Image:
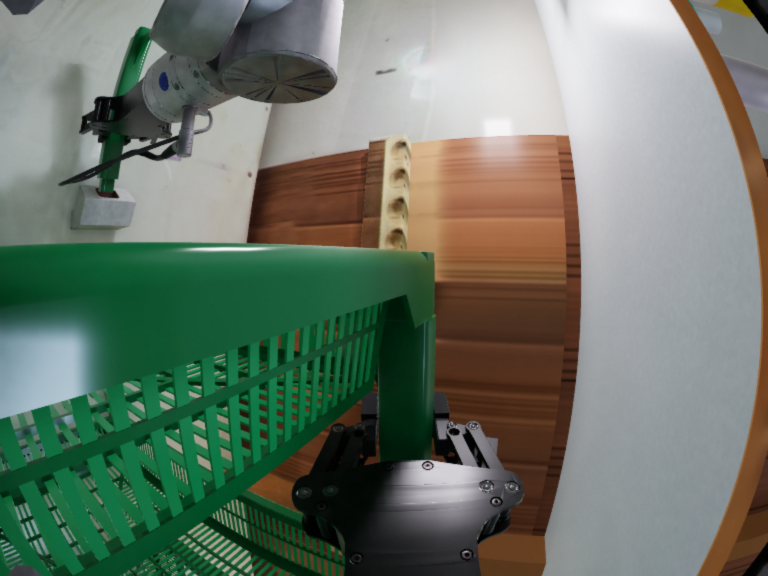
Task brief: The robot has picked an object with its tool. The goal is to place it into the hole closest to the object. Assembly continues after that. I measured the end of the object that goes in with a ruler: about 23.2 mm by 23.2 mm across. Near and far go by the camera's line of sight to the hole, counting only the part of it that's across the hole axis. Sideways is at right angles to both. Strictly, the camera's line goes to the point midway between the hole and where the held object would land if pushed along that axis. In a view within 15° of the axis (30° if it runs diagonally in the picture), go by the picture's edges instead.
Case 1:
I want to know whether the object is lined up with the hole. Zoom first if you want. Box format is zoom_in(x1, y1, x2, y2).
zoom_in(50, 110, 170, 230)
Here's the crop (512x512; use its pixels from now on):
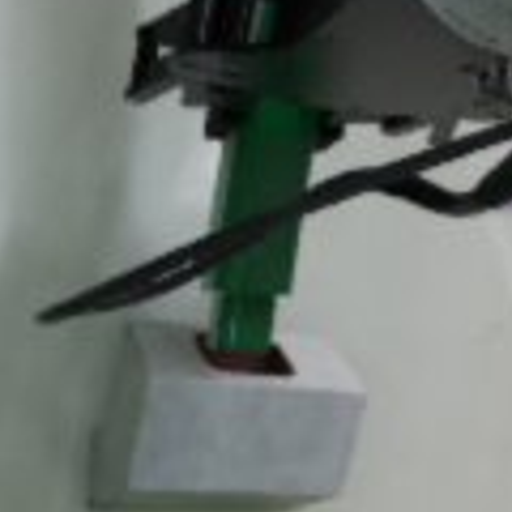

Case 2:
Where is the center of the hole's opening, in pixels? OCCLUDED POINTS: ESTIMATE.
(244, 354)

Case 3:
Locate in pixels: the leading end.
(238, 349)

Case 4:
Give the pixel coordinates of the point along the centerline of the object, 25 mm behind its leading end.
(250, 250)

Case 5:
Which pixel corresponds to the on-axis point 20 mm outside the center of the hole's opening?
(263, 283)

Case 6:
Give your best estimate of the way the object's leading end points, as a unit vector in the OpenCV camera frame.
[-0.18, 0.96, 0.21]

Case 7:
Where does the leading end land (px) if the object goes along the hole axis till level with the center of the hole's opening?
(233, 367)

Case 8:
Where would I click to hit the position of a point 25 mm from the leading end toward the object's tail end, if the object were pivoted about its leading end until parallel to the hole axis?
(263, 256)

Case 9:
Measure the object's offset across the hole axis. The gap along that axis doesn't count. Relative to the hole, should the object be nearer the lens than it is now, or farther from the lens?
Farther

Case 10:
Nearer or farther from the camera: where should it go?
farther

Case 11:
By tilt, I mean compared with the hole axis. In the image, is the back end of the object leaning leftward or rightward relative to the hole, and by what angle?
Leftward, 9°

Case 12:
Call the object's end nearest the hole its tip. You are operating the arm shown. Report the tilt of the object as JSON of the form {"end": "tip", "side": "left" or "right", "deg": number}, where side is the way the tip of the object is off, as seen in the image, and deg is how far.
{"end": "tip", "side": "right", "deg": 9}

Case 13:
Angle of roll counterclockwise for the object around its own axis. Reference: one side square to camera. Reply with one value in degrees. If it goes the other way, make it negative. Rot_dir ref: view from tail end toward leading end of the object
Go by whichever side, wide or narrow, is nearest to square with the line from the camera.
+16

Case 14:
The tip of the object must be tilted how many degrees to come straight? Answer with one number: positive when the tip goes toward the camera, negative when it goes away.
-18°

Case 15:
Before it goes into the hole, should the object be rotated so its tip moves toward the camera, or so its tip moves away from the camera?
It should be rotated so its tip moves away from the camera.

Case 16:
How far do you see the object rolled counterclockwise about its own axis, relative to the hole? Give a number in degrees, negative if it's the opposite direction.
-3
